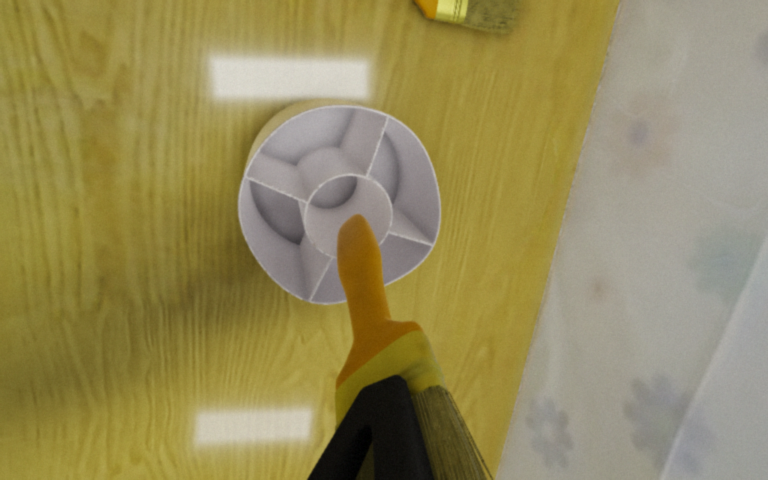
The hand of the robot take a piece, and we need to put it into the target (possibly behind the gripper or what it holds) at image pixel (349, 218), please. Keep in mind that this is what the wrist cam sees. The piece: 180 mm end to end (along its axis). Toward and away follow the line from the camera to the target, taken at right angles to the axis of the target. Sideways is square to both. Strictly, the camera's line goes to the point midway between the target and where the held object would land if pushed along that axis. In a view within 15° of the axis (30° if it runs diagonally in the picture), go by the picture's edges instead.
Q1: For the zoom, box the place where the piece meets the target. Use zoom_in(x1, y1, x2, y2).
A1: zoom_in(270, 120, 430, 280)
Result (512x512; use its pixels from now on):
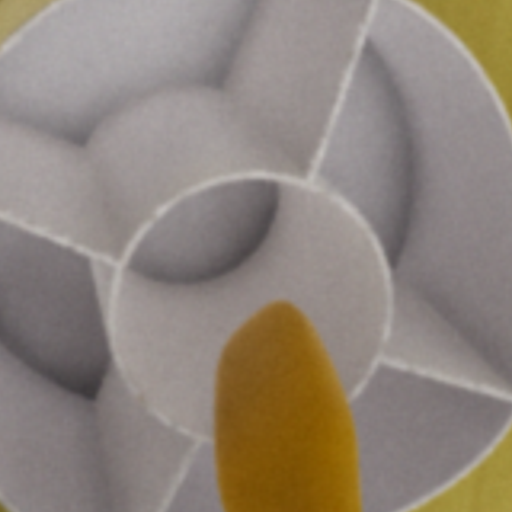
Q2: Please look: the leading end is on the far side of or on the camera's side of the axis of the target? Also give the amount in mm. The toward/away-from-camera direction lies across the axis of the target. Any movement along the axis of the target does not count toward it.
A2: camera's side, 0.3 mm
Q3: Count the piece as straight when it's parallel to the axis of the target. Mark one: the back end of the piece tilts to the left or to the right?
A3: left
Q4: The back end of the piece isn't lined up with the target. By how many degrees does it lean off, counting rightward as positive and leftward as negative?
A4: -7°
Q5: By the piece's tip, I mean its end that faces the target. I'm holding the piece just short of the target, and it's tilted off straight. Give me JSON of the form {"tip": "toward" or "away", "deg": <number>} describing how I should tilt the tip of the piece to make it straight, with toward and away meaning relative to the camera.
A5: {"tip": "away", "deg": 3}
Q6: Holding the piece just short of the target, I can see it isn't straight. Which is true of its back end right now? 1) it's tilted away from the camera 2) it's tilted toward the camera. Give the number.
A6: 1
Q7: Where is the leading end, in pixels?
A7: [259, 325]
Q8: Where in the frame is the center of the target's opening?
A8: [253, 314]
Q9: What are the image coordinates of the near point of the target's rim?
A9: [187, 196]
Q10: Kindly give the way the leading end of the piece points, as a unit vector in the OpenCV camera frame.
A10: [-0.15, -0.44, 0.89]
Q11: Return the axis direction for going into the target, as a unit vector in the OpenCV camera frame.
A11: [-0.24, -0.34, 0.91]
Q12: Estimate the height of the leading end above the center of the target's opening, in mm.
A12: 7.7 mm
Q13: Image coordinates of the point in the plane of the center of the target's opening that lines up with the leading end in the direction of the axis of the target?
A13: [252, 312]
